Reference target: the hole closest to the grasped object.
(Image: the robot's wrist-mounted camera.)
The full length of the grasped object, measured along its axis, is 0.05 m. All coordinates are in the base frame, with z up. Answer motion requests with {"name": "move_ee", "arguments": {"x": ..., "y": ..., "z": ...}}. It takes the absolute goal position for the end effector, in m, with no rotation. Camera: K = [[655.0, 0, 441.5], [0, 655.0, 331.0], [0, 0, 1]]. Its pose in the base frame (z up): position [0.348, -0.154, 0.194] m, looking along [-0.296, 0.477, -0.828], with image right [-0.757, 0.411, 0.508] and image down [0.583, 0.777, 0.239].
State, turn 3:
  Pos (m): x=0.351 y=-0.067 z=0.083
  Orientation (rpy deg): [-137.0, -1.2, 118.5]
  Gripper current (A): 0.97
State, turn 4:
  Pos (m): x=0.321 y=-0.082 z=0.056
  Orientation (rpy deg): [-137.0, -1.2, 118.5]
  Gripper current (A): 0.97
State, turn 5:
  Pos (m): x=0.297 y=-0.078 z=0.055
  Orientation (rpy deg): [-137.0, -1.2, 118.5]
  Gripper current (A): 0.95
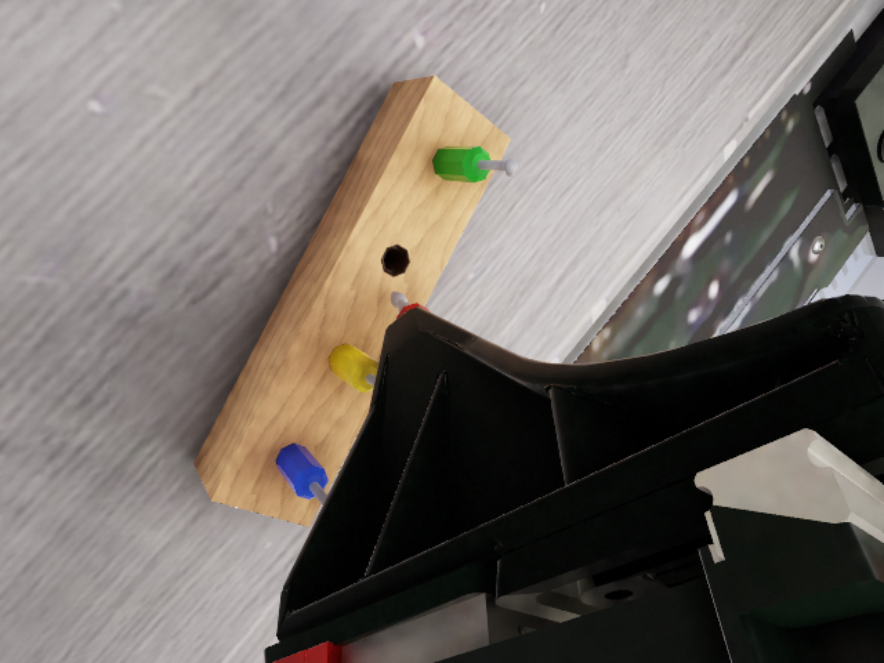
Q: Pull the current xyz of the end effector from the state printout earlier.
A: x=0.297 y=-0.078 z=0.055

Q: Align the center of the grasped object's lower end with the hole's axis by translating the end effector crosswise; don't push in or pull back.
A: {"name": "move_ee", "arguments": {"x": 0.291, "y": -0.085, "z": 0.055}}

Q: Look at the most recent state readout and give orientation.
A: [-137.0, -1.2, 118.5]
